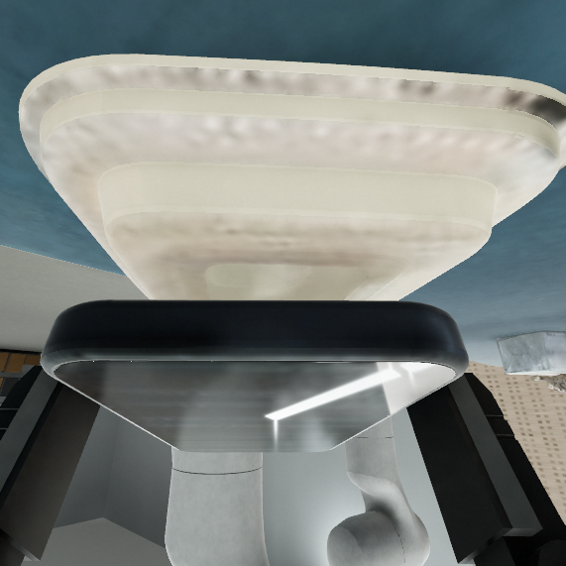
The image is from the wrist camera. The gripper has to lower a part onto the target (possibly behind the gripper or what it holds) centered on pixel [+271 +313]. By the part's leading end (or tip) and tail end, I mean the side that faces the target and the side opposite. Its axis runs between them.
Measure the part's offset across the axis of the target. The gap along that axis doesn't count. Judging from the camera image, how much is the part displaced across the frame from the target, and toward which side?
6 mm toward the left

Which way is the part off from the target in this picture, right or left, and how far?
Left, 6 mm

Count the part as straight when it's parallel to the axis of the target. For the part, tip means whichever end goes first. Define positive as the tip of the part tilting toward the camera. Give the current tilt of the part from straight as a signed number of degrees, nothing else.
-11

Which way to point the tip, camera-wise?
Toward the camera.

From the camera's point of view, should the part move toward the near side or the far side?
Toward the near side.

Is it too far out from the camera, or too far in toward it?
Too far out from the camera, 4 mm.
